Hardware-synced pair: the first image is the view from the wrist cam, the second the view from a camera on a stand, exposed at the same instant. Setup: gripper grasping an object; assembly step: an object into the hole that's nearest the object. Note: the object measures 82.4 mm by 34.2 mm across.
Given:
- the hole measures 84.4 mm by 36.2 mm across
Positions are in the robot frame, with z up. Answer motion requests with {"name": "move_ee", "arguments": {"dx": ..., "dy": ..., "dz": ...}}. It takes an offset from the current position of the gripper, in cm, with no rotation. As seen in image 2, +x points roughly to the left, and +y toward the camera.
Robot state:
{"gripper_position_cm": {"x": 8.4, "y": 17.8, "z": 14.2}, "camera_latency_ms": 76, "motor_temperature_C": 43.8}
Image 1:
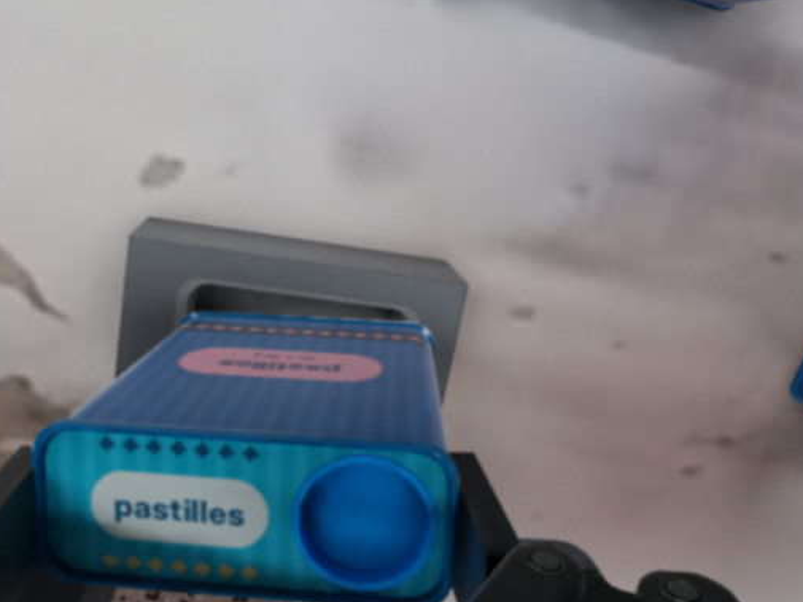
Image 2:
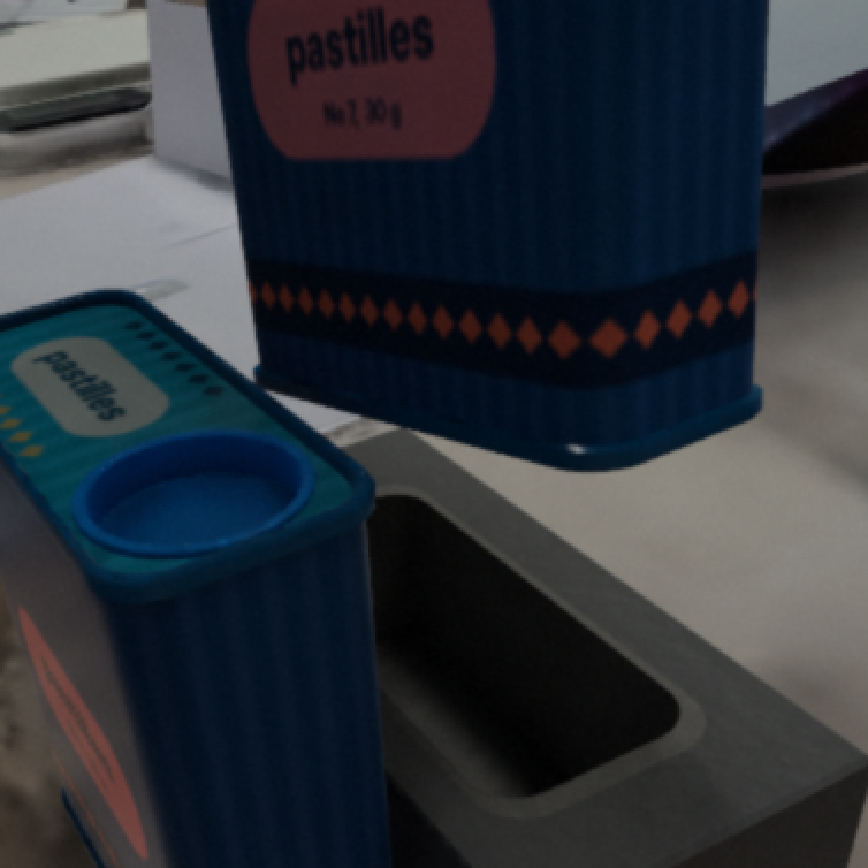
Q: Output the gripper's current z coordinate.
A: 14.2
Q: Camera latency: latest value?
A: 76 ms
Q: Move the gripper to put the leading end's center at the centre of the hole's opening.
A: {"name": "move_ee", "arguments": {"dx": 0.6, "dy": 0.3, "dz": -4.0}}
